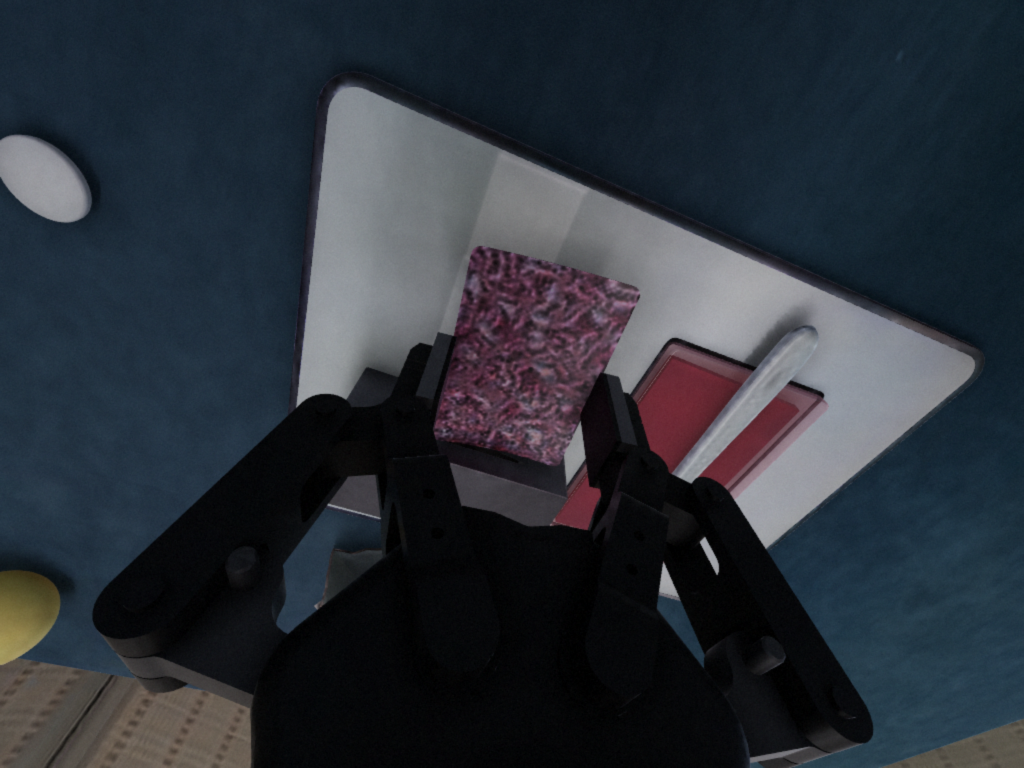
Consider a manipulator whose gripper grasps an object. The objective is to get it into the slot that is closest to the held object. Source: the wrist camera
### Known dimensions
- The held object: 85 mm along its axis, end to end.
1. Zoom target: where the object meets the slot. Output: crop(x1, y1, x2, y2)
crop(270, 210, 640, 580)
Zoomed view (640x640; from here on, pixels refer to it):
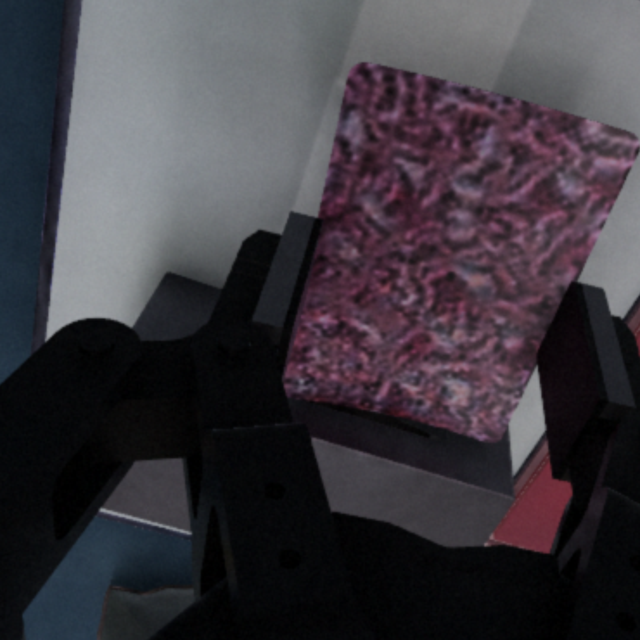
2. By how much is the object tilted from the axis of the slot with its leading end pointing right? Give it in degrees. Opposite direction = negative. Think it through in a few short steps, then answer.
Leading end at [391, 418]
50 mm back along its center line: [447, 254]
If it were straight, that would be at [471, 256]
The difference has a component of 22.6 px left
At about 4.8 px/mm, that's 22.6 / 4.8 = 4.7 mm
Its back end leans asin(4.7 / 50) = 5° that way, so its leading end points right
Final answer: 5
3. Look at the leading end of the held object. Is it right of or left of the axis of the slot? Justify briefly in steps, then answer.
Leading end at [391, 418], slot at [322, 399]
Gap along the axis ≈ 3.3 mm
Pushed straight in, it lands at [386, 427]
Its miss has a component of 69.8 px right
Scale that way ≈ 4.03 px/mm
Offset = 69.8 / 4.03 = 17.3 mm
Final answer: Right
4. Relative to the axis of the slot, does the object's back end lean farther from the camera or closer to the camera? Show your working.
Leading end at [391, 418]
50 mm back along its center line: [447, 254]
If it were straight, that would be at [471, 256]
The difference has a component of 6.7 px closer to the camera
At about 2.26 px/mm, that's 6.7 / 2.26 = 3.0 mm
Its back end leans asin(3.0 / 50) = 3° that way, so its leading end points farther from the camera
Final answer: Closer
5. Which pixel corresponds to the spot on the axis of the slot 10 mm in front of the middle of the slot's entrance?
[334, 370]
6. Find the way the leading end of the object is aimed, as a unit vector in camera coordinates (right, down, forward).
[-0.26, 0.77, 0.58]
